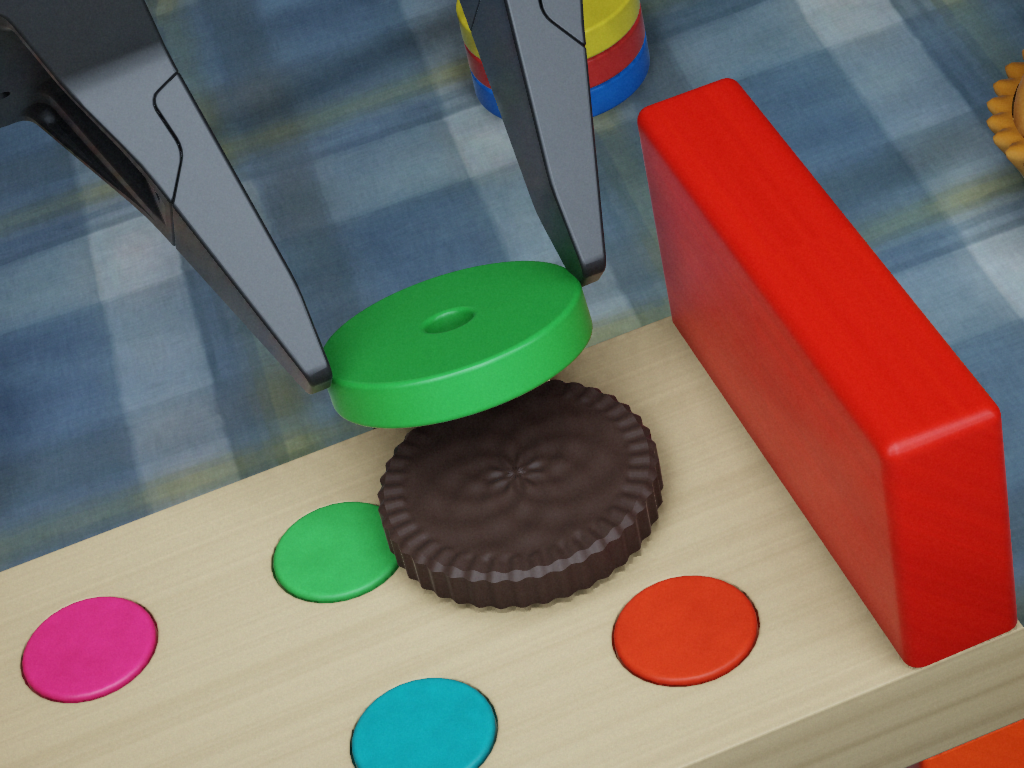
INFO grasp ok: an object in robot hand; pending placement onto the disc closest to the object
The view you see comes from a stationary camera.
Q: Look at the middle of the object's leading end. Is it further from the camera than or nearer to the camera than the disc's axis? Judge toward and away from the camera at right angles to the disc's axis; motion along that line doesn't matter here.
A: further
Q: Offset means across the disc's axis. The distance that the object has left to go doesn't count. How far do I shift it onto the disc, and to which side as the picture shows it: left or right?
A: 3.8 mm to the right
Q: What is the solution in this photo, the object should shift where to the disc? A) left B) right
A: B
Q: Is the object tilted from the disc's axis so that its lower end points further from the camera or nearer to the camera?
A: nearer
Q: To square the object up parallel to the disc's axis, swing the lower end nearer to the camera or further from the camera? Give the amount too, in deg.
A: 18.4° further
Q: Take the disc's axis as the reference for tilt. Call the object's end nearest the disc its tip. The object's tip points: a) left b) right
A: b
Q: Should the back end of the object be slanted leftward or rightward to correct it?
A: It should be slanted rightward.
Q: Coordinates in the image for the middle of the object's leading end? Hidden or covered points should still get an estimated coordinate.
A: [462, 363]
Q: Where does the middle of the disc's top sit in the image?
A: [514, 469]
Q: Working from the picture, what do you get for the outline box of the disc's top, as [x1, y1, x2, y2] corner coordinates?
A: [379, 375, 651, 570]
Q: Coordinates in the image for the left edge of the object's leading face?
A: [333, 404]
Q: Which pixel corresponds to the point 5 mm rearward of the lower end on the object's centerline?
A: [453, 335]
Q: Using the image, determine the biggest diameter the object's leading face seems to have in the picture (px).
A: 272
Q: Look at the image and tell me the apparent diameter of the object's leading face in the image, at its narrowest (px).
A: 101
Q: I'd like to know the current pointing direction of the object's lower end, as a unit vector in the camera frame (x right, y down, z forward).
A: [0.28, 0.88, 0.38]
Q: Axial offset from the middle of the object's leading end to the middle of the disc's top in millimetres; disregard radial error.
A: 16.0 mm
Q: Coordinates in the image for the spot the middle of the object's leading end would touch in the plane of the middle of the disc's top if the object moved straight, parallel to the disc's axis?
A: [481, 436]
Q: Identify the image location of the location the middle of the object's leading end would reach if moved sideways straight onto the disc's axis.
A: [496, 395]
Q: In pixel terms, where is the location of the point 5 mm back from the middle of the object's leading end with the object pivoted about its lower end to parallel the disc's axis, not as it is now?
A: [456, 340]
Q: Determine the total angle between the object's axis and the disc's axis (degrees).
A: 18.7
